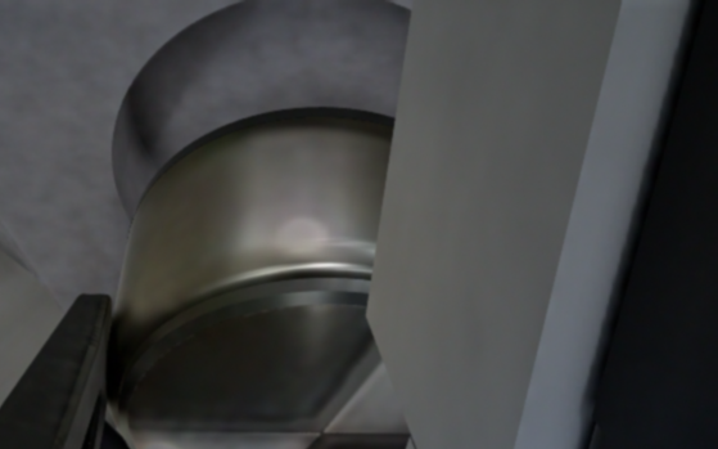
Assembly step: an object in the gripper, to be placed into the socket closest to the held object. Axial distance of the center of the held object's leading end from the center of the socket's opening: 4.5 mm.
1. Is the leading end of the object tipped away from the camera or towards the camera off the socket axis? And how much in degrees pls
Towards, 2.1°
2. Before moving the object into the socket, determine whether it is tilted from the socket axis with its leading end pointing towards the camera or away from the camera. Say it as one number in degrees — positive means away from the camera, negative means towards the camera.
-2.1
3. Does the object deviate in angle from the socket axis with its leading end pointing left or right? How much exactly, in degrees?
Right, 0.4°
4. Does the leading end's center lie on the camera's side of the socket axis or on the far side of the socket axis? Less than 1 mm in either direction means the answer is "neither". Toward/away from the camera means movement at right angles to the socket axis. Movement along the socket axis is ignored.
Far side
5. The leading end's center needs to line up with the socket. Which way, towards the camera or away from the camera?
Towards
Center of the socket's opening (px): (313, 177)
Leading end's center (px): (317, 260)
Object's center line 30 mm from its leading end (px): (320, 390)
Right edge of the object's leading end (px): (503, 254)
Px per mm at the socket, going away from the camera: 4.4
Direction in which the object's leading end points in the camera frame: [-0.02, -0.71, 0.70]
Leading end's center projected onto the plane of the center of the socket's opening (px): (316, 244)
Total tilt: 2.1°
